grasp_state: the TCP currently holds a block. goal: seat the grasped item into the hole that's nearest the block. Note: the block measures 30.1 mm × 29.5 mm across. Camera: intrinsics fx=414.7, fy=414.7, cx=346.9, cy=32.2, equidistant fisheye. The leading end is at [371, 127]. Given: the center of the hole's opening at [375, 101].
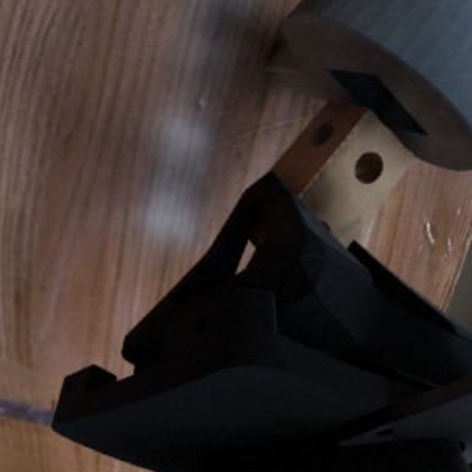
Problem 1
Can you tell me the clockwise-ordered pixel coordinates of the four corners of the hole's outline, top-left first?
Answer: [324, 68], [374, 74], [430, 136], [375, 121]

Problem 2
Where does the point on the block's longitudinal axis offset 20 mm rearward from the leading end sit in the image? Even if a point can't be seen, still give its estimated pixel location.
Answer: [339, 168]

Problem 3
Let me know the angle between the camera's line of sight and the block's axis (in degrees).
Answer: 76

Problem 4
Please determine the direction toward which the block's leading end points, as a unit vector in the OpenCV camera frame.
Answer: [0.61, -0.70, 0.38]

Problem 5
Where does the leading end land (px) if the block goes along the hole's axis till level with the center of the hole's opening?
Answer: [376, 121]

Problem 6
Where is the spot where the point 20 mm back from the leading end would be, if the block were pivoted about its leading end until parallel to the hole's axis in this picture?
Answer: [339, 168]

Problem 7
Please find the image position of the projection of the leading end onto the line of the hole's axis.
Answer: [370, 108]

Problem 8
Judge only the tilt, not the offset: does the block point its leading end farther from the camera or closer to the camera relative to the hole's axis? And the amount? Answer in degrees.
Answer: 1° farther

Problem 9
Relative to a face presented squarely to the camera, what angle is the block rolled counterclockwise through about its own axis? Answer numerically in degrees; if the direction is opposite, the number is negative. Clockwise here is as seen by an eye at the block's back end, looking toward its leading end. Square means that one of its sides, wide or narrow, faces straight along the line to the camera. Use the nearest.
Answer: -33

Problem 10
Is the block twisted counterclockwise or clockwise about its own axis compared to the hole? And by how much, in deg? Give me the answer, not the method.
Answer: 1° counterclockwise

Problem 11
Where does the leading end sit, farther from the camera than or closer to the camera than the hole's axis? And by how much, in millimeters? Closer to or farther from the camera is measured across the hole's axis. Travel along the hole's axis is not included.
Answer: 21.6 mm farther

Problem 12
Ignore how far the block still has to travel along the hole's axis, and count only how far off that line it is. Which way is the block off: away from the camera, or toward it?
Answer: away
